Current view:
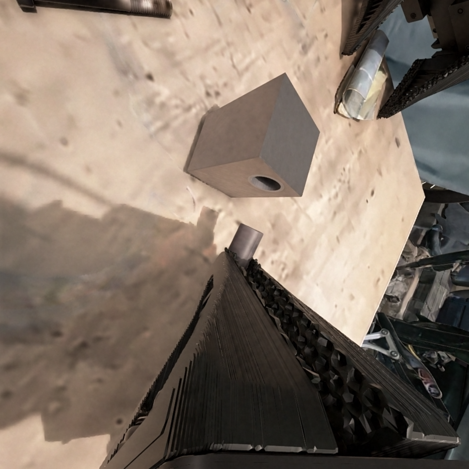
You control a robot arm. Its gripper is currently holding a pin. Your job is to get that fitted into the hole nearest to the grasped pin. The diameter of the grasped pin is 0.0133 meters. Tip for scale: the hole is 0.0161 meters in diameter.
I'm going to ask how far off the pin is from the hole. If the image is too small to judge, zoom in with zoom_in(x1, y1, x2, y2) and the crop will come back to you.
zoom_in(180, 150, 320, 290)
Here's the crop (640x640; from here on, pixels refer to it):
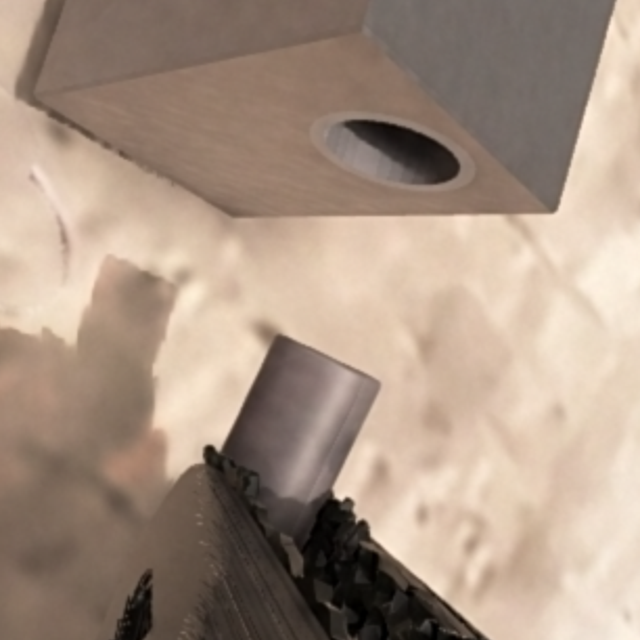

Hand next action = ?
Tilt the pin's back end 9° to the right and 9° toward the viewer, pivoting on its leading end. Then guide it straight in.
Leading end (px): (330, 357)
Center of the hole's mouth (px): (391, 154)
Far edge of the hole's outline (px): (383, 179)
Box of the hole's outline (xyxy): [324, 119, 459, 185]
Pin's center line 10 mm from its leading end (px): (291, 436)
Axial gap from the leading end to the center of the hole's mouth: 24.7 mm
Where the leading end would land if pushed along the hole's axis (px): (390, 155)
